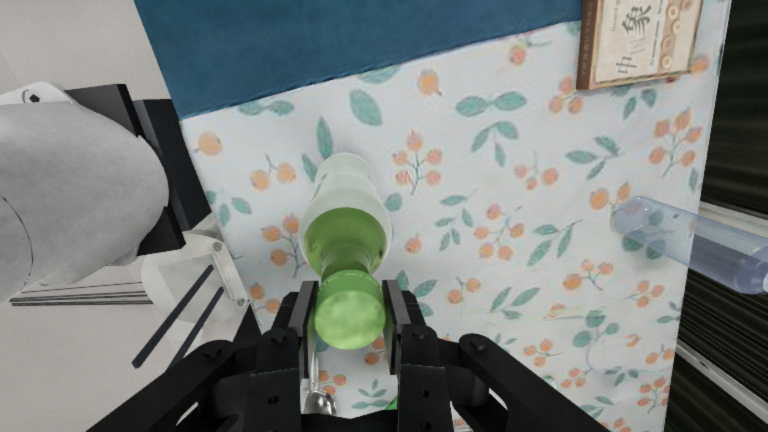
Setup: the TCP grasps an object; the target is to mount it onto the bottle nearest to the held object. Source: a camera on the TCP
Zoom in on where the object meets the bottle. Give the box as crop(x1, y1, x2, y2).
crop(300, 220, 440, 360)
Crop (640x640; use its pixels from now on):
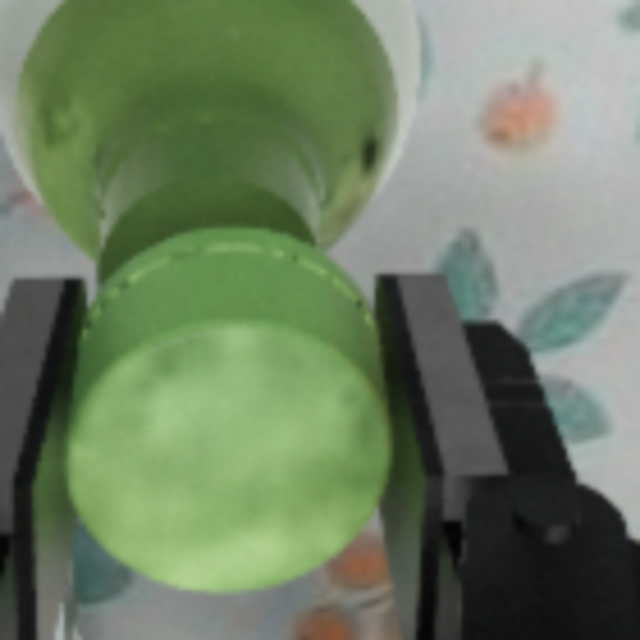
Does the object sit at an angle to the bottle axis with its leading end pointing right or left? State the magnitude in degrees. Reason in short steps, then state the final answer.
Leading end at (229, 359)
10 mm back along its center line: (230, 420)
If it were straight, that would be at (231, 420)
The difference has a component of 1.4 px left
At about 10.67 px/mm, that's 1.4 / 10.67 = 0.1 mm
Its tail end leans asin(0.1 / 10) = 1° that way, so its leading end points right
Final answer: 1° right
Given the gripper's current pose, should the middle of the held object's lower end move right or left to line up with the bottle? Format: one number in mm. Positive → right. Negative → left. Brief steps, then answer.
Leading end at (229, 359), bottle at (210, 276)
Gap along the axis ≈ 19.4 mm
Pushed straight on, it lands at (226, 259)
Its miss has a component of 16.6 px right
Scale that way ≈ 8.93 px/mm
Offset = 16.6 / 8.93 = 1.9 mm
Final answer: -1.9
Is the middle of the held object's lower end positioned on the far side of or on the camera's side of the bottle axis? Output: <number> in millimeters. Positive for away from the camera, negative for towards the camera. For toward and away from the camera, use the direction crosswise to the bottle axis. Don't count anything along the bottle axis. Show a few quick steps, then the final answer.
Leading end at (229, 359), bottle at (210, 276)
Gap along the axis ≈ 19.4 mm
Pushed straight on, it lands at (226, 259)
Its miss has a component of 16.2 px towards the camera
Scale that way ≈ 7.75 px/mm
Offset = 16.2 / 7.75 = 2.1 mm
Final answer: -2.1
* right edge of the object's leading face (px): (380, 353)
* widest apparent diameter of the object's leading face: 304 px
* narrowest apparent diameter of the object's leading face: 256 px
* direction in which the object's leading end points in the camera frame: [-0.10, -0.34, 0.93]
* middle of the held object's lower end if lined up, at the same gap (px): (211, 377)
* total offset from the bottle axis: 2.8 mm
